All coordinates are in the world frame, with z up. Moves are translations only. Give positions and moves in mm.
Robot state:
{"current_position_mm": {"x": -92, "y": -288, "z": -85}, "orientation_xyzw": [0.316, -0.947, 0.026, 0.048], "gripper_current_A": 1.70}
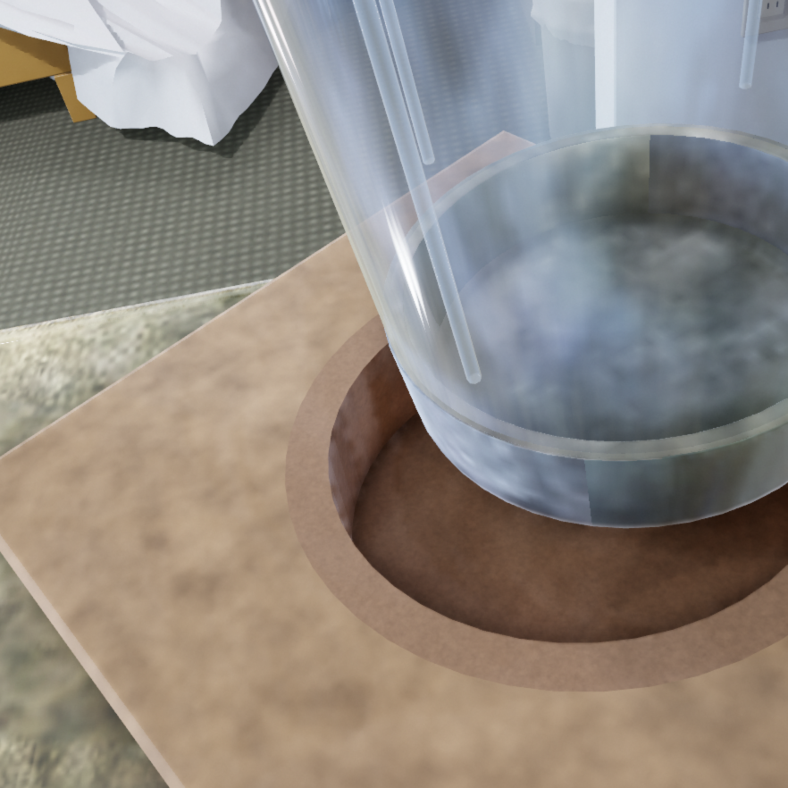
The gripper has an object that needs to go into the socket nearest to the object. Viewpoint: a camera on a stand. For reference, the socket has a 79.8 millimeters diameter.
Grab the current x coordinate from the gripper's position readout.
-92 mm
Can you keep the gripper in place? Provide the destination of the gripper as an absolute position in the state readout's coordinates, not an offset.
{"x": -92, "y": -288, "z": -85}
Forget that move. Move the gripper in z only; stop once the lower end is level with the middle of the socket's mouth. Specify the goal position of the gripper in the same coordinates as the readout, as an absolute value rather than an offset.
{"x": -92, "y": -288, "z": -87}
